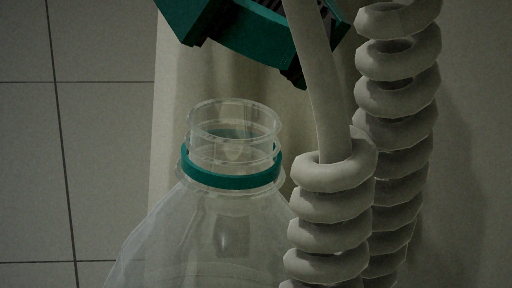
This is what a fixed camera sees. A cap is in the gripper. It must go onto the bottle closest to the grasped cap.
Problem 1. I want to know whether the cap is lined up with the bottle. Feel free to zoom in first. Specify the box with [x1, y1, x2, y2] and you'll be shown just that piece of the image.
[110, 0, 310, 200]
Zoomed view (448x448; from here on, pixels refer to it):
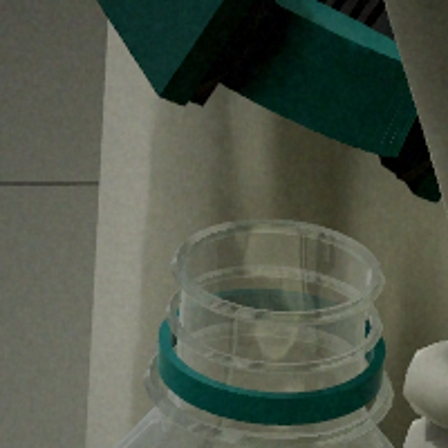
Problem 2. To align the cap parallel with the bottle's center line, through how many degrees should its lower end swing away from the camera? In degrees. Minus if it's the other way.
17
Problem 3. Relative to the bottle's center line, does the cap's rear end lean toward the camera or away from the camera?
Away
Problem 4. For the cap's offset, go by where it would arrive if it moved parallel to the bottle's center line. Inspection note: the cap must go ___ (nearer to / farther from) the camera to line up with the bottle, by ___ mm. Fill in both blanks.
Nearer to, 3.2 mm
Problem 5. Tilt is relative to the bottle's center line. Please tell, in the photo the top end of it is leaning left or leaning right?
right
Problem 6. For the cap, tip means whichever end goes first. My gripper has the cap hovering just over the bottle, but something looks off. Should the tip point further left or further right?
Further right.
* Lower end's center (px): [285, 101]
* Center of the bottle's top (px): [278, 264]
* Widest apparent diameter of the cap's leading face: 250 px
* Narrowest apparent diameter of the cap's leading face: 29 px
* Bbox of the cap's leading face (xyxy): [172, 45, 398, 157]
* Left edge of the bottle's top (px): [170, 256]
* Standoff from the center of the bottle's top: 21.9 mm
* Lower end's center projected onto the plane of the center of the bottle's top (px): [273, 253]
